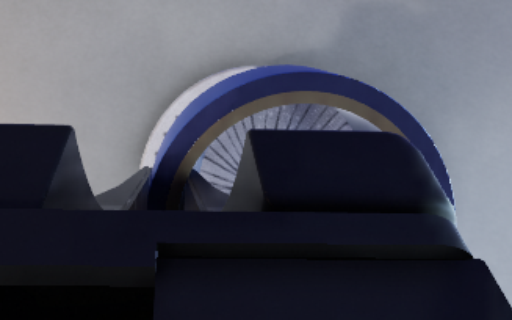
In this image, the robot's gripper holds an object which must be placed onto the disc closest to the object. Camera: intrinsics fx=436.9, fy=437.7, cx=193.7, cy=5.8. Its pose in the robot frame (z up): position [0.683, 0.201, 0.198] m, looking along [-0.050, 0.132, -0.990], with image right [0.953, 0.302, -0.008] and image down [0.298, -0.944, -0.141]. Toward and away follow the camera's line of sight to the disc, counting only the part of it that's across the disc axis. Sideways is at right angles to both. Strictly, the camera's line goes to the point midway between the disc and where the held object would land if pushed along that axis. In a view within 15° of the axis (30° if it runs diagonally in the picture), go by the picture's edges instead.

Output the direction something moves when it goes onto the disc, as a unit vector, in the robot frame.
[0.00, 0.00, -1.00]

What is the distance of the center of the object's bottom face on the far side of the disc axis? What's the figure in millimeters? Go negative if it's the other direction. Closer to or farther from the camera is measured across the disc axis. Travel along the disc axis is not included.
-1.4

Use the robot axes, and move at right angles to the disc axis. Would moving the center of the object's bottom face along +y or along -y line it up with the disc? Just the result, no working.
-y

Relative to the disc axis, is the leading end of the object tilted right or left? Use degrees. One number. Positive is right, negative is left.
0

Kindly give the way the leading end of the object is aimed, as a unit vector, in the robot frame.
[-0.09, 0.07, -0.99]

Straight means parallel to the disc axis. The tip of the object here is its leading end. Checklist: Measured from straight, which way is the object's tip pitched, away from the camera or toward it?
The tip is pitched 6° toward the camera.

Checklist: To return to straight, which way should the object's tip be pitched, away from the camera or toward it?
The tip should be pitched 6° away from the camera.

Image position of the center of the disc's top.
(262, 192)

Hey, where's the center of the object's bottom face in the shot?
(283, 195)

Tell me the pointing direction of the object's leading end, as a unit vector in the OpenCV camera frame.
[-0.06, 0.05, 1.00]

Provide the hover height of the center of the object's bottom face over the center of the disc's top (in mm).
21.3

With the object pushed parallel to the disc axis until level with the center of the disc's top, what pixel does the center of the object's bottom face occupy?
(273, 180)
